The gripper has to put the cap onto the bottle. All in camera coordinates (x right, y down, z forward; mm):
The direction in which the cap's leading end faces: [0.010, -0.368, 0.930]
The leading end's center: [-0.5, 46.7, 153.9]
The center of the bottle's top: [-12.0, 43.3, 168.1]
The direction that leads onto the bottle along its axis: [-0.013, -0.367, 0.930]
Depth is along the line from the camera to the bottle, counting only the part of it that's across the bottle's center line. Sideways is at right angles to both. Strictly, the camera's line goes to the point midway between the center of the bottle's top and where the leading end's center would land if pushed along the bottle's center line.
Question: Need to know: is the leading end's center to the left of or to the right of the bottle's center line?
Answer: right
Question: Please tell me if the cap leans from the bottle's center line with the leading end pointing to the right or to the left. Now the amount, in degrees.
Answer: right, 1.3°
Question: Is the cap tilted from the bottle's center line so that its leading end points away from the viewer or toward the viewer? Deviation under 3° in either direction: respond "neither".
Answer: neither
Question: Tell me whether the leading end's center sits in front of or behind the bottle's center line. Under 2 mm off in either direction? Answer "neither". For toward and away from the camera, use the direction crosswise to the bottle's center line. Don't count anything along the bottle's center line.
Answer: in front
